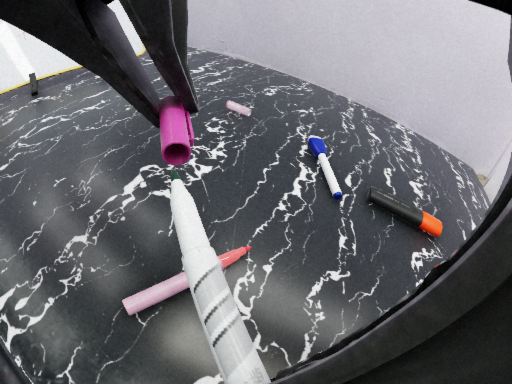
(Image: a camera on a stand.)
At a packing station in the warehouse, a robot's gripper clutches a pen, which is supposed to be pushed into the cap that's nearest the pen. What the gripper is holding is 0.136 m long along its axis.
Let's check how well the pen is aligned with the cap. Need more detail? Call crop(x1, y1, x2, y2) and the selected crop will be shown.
crop(140, 100, 280, 240)
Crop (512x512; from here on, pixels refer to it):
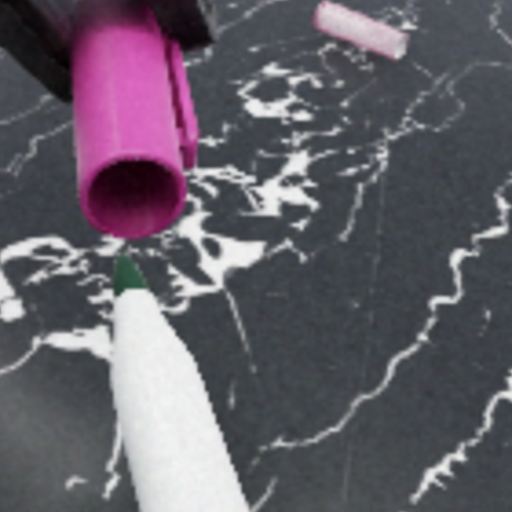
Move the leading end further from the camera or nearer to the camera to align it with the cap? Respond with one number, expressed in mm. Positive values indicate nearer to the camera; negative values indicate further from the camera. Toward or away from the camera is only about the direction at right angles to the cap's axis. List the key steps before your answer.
Leading end at [121, 256], cap at [133, 198]
Gap along the axis ≈ 1.7 mm
Pushed straight in, it lands at [120, 246]
Its miss has a component of 46.2 px further from the camera
Scale that way ≈ 7.8 px/mm
Offset = 46.2 / 7.8 = 5.9 mm
Answer: 5.9
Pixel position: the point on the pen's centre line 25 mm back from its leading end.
[176, 454]
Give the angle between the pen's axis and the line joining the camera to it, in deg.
43°
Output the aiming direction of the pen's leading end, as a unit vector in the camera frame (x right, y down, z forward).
[-0.39, -0.72, 0.58]
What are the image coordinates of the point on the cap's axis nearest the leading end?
[134, 208]
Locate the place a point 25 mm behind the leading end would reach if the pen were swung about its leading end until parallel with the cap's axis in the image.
[149, 451]
